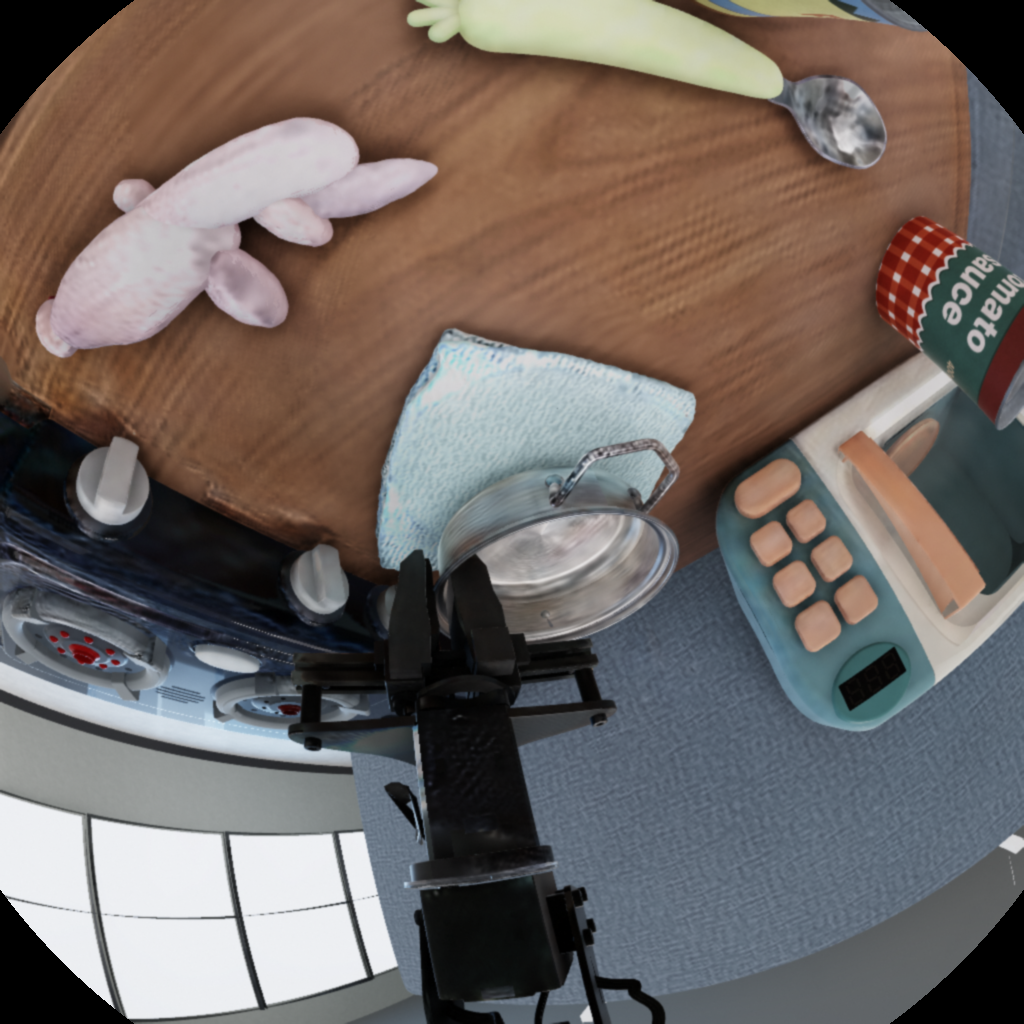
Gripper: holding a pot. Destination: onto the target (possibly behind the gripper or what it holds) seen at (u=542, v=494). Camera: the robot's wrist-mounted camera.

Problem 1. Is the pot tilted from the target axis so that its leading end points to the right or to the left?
right

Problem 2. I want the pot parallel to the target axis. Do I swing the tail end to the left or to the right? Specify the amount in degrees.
3° right
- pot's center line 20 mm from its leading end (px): (551,571)
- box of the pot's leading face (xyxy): [445, 463, 630, 585]

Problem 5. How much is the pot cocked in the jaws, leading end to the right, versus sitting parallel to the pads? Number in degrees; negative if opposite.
-1

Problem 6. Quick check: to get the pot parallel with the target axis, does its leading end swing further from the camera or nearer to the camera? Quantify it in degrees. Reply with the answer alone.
2° nearer

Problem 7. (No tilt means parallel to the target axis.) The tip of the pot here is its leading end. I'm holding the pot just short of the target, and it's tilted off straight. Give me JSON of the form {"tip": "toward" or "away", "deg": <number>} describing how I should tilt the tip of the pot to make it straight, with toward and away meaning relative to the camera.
{"tip": "toward", "deg": 2}
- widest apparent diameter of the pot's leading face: 190 px
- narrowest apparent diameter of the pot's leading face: 113 px
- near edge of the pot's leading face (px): (515,471)
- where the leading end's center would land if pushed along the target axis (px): (535,520)
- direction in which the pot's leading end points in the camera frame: [-0.19, -0.75, 0.63]
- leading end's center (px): (540,533)
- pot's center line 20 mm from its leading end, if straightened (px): (554,571)

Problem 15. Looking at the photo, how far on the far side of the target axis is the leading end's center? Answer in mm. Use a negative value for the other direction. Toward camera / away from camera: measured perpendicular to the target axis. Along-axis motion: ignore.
+16

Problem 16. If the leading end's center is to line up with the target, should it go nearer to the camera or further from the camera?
nearer
